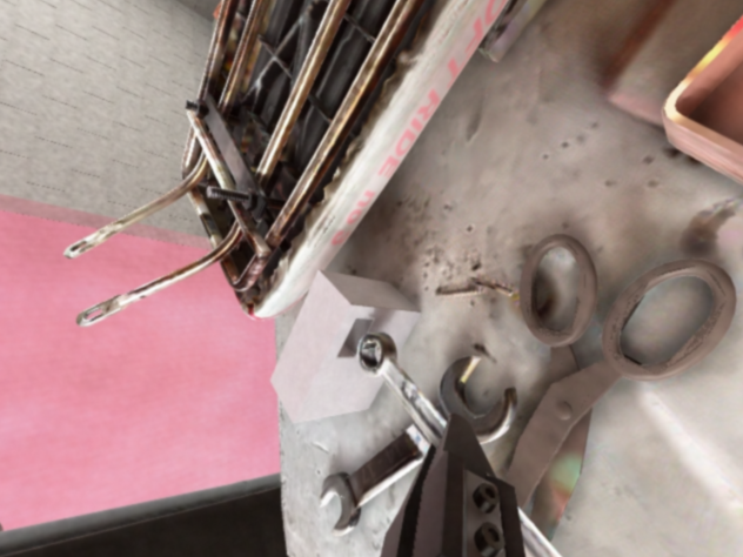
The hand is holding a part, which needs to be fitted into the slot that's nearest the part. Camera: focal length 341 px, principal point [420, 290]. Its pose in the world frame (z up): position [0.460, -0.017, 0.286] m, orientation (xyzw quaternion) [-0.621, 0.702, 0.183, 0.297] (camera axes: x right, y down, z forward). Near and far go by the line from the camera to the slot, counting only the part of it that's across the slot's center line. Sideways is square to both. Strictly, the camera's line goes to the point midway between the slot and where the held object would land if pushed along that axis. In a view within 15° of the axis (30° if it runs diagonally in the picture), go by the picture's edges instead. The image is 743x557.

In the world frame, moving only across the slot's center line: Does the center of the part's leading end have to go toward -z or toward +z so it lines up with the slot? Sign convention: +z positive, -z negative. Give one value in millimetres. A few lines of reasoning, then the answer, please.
Move to the right ≈ -2.9 mm, along [0.63, -0.53, -0.57]
Move away from the viewer ≈ -0.8 mm, along [-0.44, 0.37, -0.82]
z: -2.9 × -0.57 + -0.8 × -0.82 = 2.3 mm
Answer: 2.3
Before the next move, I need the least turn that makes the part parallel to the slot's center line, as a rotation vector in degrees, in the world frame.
[-1, 1, 2]
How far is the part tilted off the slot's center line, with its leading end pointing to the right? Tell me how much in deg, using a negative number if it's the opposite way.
1
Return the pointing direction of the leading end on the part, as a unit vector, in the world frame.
[0.67, 0.74, 0.02]
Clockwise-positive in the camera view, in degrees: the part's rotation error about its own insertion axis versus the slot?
-6°
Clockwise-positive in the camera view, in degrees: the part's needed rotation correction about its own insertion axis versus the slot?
6°
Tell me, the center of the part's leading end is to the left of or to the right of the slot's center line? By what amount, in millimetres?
2.9 mm right
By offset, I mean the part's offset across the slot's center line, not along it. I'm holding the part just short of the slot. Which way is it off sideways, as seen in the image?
Right.
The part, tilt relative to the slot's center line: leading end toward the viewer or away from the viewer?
toward
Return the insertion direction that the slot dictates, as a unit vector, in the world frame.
[0.64, 0.77, 0.00]
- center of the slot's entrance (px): [355, 338]
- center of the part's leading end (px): [365, 340]
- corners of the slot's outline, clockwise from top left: [355, 318], [373, 319], [354, 356], [336, 357]
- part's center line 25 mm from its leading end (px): [398, 379]
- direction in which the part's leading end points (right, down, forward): [-0.61, -0.54, 0.58]
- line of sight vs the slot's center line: 51°
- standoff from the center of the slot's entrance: 4.2 mm
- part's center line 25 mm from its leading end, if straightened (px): [398, 378]
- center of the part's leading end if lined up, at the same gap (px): [360, 343]
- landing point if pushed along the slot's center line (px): [361, 334]
